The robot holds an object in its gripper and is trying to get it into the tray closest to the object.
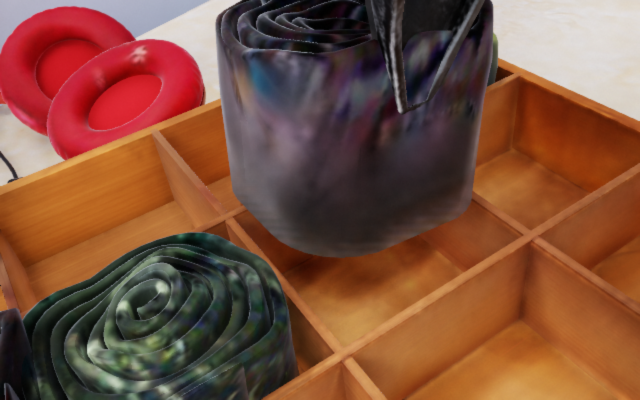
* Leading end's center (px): (349, 186)
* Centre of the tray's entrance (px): (370, 224)
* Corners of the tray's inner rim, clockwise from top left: (230, 216), (388, 139), (526, 234), (344, 347)
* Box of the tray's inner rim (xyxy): [230, 139, 526, 347]
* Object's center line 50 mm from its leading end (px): (348, 63)
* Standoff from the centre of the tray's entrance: 9.9 mm
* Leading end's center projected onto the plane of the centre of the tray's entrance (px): (351, 205)
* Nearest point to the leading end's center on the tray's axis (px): (369, 205)
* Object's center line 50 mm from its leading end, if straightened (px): (338, 72)
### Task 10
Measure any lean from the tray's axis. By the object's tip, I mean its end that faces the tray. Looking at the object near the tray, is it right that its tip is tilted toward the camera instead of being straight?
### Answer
Yes
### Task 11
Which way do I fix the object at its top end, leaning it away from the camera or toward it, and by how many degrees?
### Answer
Toward the camera, 7°
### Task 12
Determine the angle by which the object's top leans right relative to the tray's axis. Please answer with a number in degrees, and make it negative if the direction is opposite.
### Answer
4
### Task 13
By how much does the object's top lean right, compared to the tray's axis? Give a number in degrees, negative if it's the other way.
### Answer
4
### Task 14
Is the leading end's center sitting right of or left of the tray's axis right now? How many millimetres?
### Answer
Left, 6.7 mm
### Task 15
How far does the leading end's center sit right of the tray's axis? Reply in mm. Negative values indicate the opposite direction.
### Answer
-6.7
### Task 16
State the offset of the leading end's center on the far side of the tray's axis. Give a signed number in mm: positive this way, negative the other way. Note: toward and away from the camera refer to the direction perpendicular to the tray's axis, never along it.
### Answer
12.4
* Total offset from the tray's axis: 14.1 mm
